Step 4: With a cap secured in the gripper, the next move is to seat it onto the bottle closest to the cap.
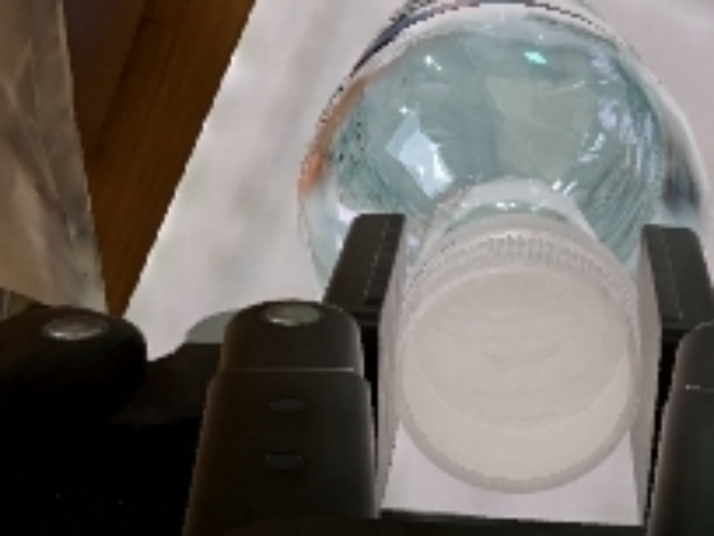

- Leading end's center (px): x=517, y=333
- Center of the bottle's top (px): x=511, y=299
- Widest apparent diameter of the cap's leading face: 251 px
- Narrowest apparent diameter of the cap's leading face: 232 px
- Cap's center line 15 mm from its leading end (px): x=514, y=384
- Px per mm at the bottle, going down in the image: 7.9
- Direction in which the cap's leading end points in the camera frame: [0.11, -0.36, 0.93]
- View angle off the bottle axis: 14°
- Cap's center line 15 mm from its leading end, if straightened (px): x=522, y=370
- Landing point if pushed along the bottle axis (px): x=513, y=299
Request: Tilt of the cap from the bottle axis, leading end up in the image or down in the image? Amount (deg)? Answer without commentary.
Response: Up, 6°
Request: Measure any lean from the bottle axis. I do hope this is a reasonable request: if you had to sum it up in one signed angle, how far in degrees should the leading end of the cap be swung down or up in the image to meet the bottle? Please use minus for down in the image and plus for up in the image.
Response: -6°
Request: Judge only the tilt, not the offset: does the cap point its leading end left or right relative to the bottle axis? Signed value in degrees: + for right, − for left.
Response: 3
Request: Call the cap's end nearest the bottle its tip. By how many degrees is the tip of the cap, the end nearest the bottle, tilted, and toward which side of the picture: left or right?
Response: 3° to the right
